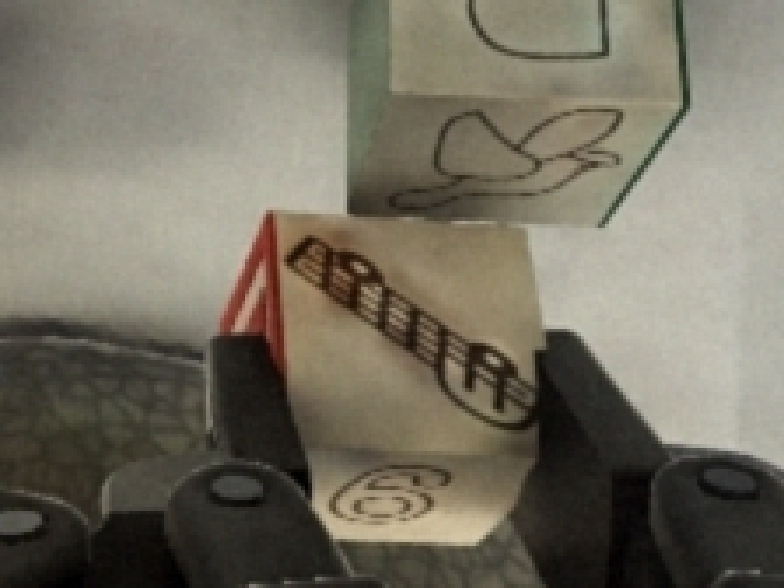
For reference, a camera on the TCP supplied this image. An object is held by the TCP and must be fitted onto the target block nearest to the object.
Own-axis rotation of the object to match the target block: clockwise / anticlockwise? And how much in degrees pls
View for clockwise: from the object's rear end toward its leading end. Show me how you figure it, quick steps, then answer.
Across its leading end, its midline runs from (241, 269) to (486, 284)
Matched to the target block, that would run from (239, 276) to (490, 277)
So it's rolled about 6° clockwise
=> 6 degrees anticlockwise
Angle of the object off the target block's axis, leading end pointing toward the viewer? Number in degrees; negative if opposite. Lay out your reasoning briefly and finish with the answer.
If it were straight, the object would be seen about 66° from end-on
It's seen about 62° from end-on
Its rear end leans 66 - 62 = 4° toward the viewer, so its leading end points away from the viewer
=> -4
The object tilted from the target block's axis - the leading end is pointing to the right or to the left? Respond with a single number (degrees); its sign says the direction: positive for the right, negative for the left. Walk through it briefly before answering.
Leading end at (365, 277)
20 mm back along its center line: (378, 427)
If it were straight, that would be at (367, 433)
The difference has a component of 12.2 px to the right
At about 8.68 px/mm, that's 12.2 / 8.68 = 1.4 mm
Its rear end leans asin(1.4 / 20) = 4° that way, so its leading end points to the left
=> -4
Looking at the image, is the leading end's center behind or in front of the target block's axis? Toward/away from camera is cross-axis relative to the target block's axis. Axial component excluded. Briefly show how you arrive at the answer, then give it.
Leading end at (365, 277), target block at (504, 166)
Gap along the axis ≈ 6.1 mm
Pushed straight on, it lands at (364, 231)
Its miss has a component of 59.3 px away from the viewer
Scale that way ≈ 3.79 px/mm
Offset = 59.3 / 3.79 = 15.6 mm
=> Behind
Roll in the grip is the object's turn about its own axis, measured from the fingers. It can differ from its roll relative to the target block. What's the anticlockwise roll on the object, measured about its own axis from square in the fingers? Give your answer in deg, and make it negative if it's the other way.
-7
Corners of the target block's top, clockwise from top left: (386, 90), (692, 105), (604, 230), (344, 217)
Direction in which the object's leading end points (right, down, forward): [0.00, -0.88, 0.47]
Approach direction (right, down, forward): [0.05, -0.92, 0.39]
